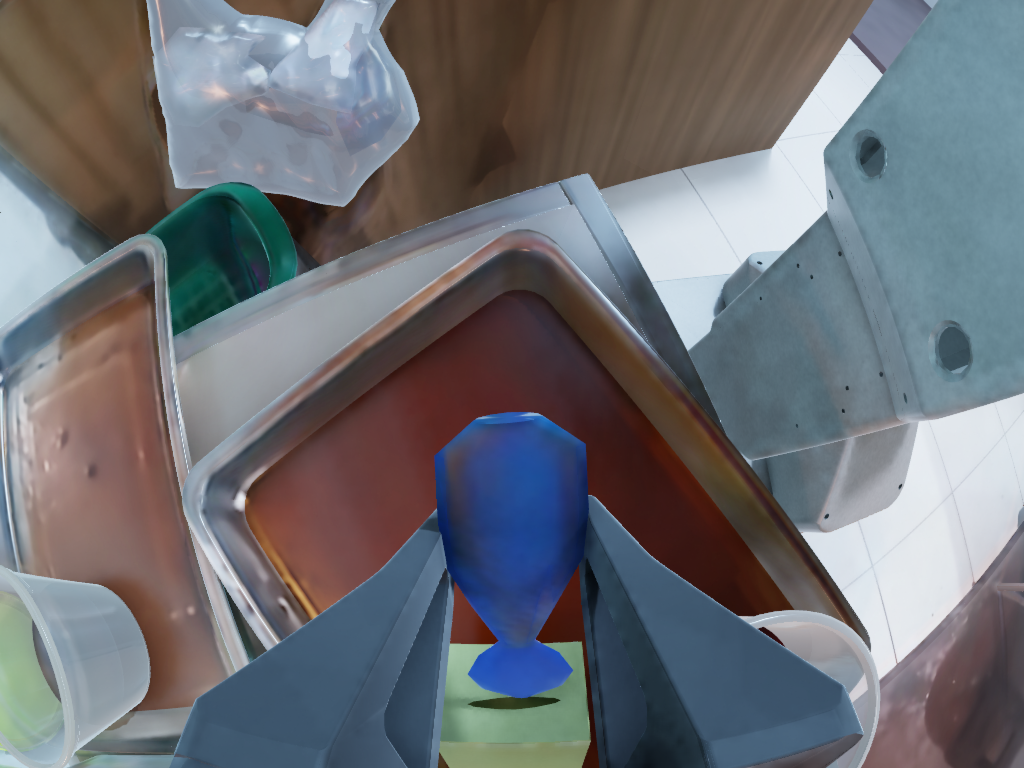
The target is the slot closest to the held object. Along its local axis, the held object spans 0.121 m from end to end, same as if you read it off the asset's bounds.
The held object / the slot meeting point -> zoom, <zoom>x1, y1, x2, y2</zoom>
<zoom>320, 410, 650, 740</zoom>
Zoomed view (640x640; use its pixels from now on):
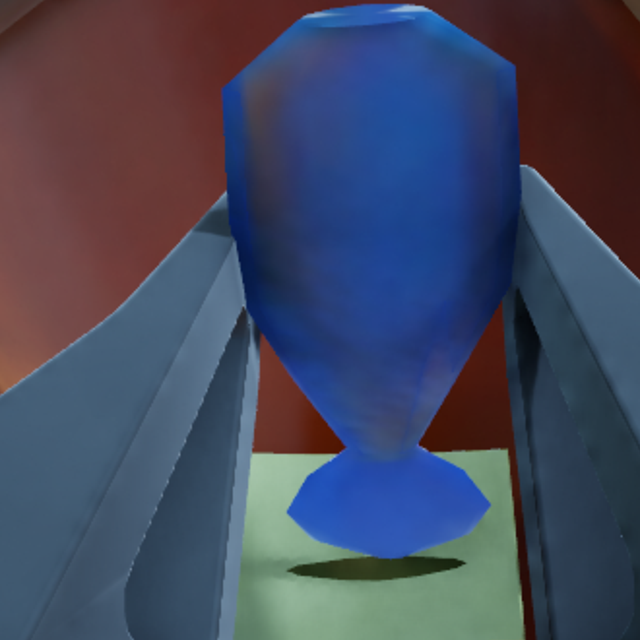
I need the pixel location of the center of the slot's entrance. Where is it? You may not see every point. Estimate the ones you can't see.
(376, 568)
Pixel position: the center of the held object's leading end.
(391, 551)
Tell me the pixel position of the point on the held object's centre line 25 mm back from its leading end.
(388, 498)
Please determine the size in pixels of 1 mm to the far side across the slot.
4.4
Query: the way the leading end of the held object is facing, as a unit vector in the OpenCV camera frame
[0.03, 0.84, 0.54]
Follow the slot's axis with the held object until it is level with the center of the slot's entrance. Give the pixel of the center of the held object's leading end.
(393, 581)
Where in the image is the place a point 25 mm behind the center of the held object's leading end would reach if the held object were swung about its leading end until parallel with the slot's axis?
(387, 495)
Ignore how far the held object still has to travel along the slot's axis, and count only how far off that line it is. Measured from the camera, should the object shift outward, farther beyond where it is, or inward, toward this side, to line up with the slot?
Outward
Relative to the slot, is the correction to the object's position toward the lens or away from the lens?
Away from the lens
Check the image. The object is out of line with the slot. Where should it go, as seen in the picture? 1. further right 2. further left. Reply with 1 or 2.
2
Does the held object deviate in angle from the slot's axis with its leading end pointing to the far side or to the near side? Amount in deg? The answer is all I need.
2° to the far side
